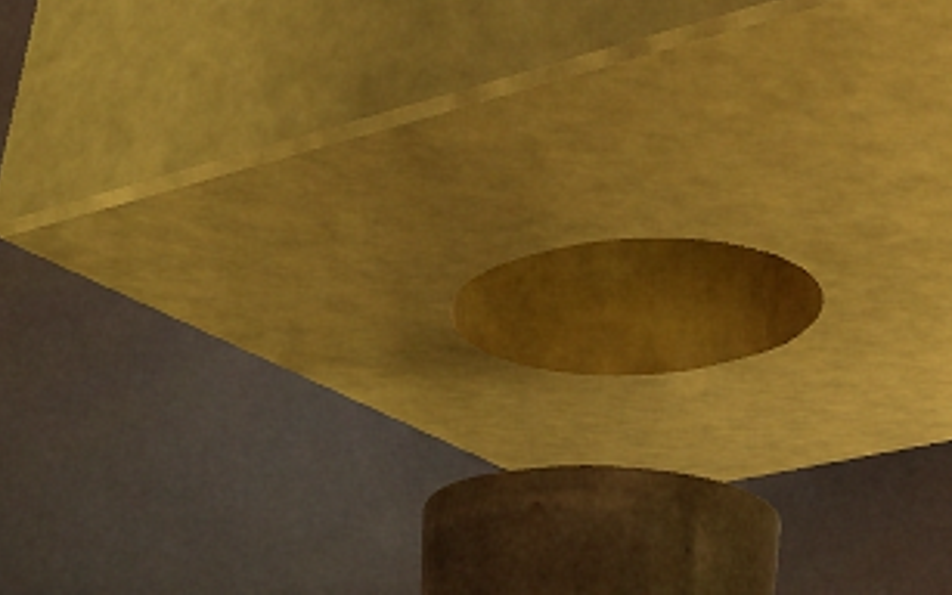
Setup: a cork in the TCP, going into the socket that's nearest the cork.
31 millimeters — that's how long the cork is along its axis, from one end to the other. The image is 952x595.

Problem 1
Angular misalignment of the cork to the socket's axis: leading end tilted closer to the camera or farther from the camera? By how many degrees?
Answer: 0 degrees
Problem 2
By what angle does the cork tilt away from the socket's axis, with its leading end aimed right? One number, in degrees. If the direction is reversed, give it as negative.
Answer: 4
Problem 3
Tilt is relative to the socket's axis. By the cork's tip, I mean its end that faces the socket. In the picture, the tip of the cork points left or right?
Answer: right
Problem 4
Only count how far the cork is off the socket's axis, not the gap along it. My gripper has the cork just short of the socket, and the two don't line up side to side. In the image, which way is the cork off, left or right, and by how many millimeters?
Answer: Left, 2.3 mm
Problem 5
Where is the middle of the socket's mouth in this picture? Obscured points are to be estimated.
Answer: (638, 312)
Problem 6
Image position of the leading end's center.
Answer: (603, 513)
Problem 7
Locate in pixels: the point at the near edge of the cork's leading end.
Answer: (600, 462)
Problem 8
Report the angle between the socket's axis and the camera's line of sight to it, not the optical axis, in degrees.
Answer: 69 degrees
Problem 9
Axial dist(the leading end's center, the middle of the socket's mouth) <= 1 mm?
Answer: no
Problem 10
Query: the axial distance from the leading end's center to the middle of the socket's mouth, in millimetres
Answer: 12.4 mm
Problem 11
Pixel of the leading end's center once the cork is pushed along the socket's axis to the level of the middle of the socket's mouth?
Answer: (601, 309)
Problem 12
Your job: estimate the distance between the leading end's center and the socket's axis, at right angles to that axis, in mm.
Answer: 2.5 mm
